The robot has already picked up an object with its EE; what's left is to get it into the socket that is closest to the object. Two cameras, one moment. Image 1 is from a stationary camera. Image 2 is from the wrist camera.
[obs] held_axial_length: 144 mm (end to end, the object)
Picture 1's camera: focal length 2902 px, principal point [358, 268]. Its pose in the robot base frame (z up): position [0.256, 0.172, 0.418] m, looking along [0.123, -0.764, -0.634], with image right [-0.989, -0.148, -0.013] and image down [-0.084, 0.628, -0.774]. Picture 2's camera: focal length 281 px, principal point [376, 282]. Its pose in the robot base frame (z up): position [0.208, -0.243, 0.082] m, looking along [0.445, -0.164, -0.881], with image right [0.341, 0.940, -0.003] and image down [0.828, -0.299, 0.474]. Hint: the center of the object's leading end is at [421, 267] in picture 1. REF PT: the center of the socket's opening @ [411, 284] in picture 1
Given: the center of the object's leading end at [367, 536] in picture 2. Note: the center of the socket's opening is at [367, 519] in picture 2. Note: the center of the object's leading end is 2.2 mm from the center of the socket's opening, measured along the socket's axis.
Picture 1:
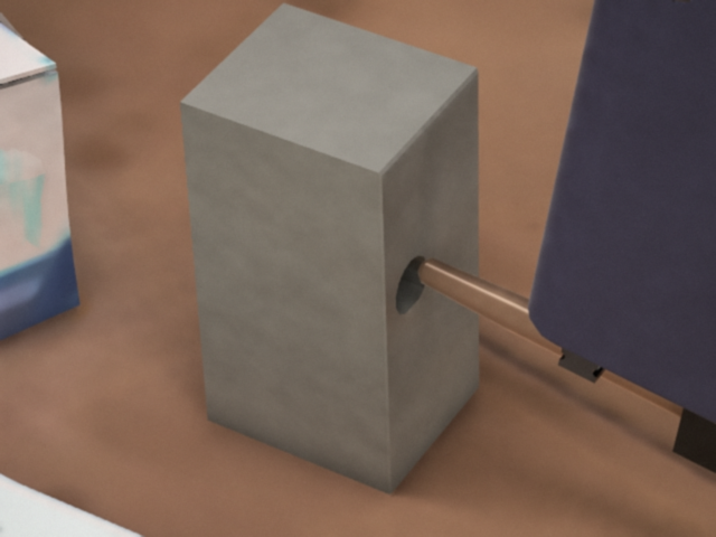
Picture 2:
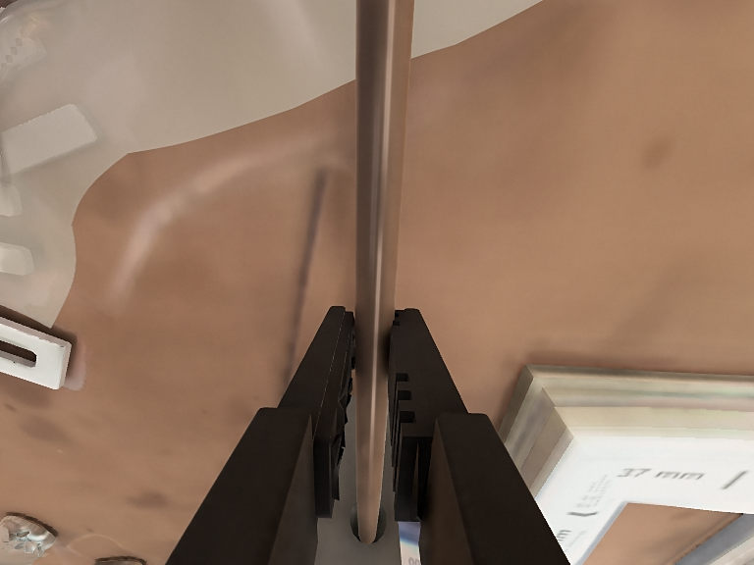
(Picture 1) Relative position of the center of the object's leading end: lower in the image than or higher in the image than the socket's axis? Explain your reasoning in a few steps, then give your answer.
Leading end at [421, 267], socket at [411, 284]
Gap along the axis ≈ 2.2 mm
Pushed straight in, it lands at [412, 264]
Its miss has a component of 19.4 px up in the image
Scale that way ≈ 4.84 px/mm
Offset = 19.4 / 4.84 = 4.0 mm
Answer: higher
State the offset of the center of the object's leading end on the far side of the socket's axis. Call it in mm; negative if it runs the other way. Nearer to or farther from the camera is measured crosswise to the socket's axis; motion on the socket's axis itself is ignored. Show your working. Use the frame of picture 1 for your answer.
Picture 1: leading end at [421, 267], socket at [411, 284]
Picture 2: leading end at [367, 536], socket at [367, 519]
Let g be the gap along the axis, d the offset away from picture 1's camera, and s the offset downward in picture 1
s ≈ -4.0 mm
In picture 1 it looks 0.6 mm out along the axis: 0.92 g + 0.39 d = 0.6
In picture 2 it looks 0.1 mm across the axis (right is positive): -0.76 d + 0.65 s = 0.1
Solving: g = 2.2 mm, d = -3.6 mm
Answer: -3.6
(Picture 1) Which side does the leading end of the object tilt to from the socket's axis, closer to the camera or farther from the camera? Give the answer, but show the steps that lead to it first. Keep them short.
Leading end at [421, 267]
20 mm back along its center line: [506, 308]
If it were straight, that would be at [506, 299]
The difference has a component of 3.9 px farther from the camera
At about 1.78 px/mm, that's 3.9 / 1.78 = 2.2 mm
Its back end leans asin(2.2 / 20) = 6° that way, so its leading end points closer to the camera
Answer: closer
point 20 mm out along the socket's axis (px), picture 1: [496, 316]
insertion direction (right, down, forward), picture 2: [-0.05, 0.88, 0.47]
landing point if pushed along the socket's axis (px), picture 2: [367, 539]
